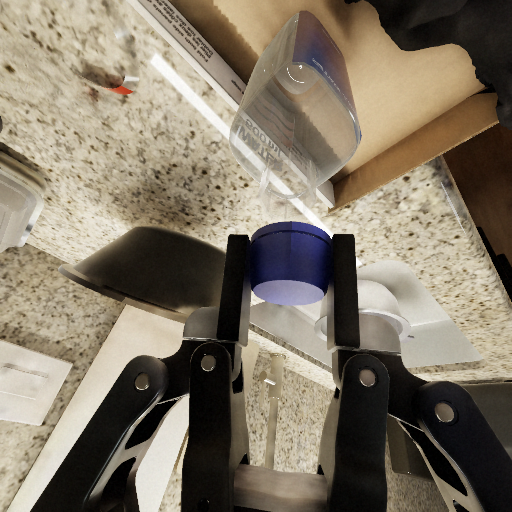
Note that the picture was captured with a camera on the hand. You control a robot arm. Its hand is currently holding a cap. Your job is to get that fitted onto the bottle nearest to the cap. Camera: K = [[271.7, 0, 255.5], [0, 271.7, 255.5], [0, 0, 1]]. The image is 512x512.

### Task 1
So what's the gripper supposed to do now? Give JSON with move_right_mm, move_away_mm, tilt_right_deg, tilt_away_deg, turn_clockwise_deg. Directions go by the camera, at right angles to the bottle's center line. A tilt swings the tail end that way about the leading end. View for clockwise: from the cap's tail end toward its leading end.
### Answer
{"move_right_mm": -3.1, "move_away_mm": -1.2, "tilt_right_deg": -1, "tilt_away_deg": -10, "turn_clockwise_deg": 0}
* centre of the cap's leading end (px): (290, 242)
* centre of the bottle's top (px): (286, 199)
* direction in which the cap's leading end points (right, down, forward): [0.10, -0.88, 0.47]
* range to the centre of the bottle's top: 12.4 cm
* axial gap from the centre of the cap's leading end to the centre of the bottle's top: 24.1 mm
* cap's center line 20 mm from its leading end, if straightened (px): (287, 285)
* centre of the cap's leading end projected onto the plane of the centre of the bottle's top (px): (293, 202)
